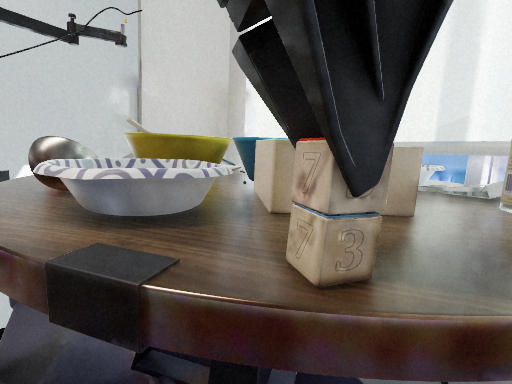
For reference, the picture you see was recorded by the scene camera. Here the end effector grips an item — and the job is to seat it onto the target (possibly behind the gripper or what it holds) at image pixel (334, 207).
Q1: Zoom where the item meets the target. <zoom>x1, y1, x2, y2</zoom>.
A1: <zoom>250, 110, 410, 270</zoom>
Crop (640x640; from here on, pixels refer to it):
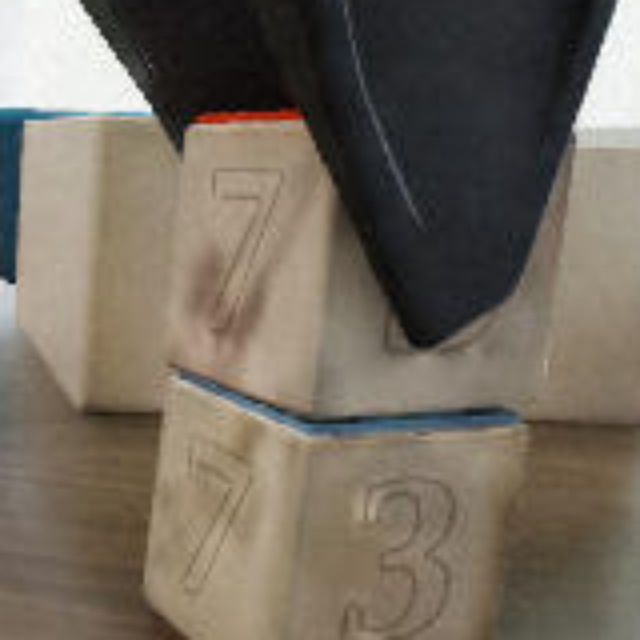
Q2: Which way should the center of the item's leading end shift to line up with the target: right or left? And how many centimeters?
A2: 0.0 cm
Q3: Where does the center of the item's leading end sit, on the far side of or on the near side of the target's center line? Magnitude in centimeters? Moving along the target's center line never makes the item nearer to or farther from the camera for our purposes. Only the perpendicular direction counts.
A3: Unclear from this view: probably between 0.2 cm to the near side and 0.9 cm to the far side. I'd look again from closer, or from another side.
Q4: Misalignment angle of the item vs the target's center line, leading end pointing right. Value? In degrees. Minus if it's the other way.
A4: 1.4
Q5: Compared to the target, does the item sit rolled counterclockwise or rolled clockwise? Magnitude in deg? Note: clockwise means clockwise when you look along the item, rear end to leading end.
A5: counterclockwise, 0.8 degrees
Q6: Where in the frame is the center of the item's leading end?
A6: (342, 385)
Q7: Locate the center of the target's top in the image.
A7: (339, 389)
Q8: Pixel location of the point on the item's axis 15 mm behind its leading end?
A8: (351, 251)
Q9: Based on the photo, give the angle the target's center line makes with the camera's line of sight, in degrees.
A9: 79.2 degrees
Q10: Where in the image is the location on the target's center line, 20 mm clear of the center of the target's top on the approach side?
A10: (355, 211)
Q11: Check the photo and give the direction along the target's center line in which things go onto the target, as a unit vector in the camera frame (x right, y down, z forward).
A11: [-0.05, 0.99, 0.16]
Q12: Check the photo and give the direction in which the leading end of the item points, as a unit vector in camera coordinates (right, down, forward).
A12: [-0.02, 0.99, 0.14]
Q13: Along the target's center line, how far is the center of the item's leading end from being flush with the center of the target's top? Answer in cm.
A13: 0.1 cm
